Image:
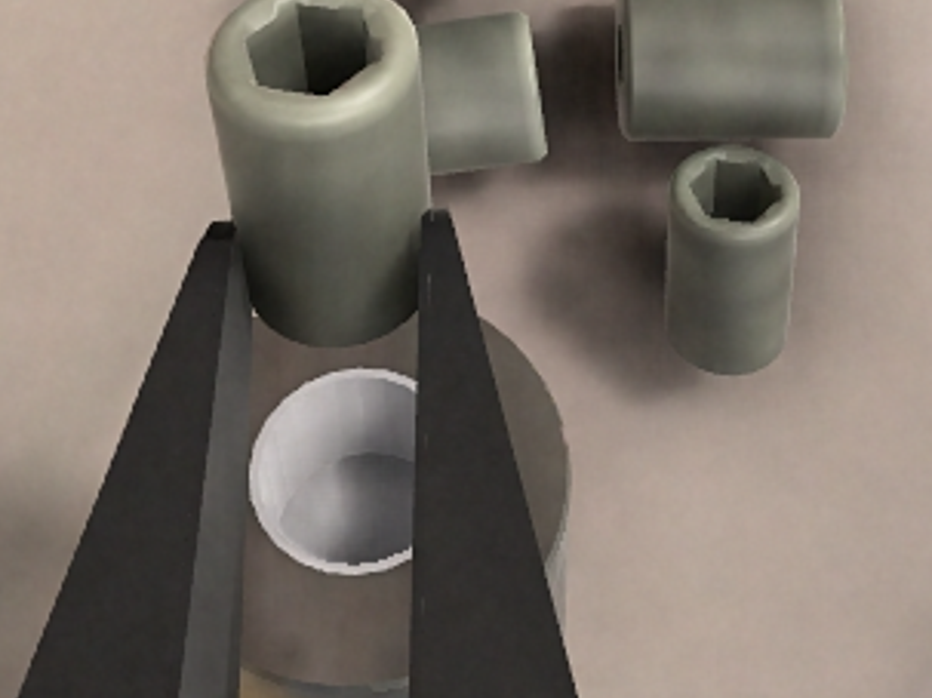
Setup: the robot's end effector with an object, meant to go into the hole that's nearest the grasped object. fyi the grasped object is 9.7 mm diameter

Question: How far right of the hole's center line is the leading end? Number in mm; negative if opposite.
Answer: 0.5

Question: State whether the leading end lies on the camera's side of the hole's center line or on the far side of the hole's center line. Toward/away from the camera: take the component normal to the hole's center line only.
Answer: camera's side

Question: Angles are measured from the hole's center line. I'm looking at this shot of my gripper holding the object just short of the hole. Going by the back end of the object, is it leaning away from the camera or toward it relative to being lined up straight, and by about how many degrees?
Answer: Away from the camera, 5°

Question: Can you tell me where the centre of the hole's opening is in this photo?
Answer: (357, 466)

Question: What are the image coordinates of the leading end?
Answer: (341, 276)

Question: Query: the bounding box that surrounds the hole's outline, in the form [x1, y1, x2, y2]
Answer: [258, 376, 456, 564]

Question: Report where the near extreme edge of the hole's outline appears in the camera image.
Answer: (370, 563)

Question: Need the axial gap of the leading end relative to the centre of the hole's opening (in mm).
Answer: 24.2

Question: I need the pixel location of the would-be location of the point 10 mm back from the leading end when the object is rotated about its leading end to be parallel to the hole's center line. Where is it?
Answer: (326, 156)

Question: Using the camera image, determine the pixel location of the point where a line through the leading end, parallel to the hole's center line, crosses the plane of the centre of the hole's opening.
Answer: (370, 500)

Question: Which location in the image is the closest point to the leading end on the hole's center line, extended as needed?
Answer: (327, 240)
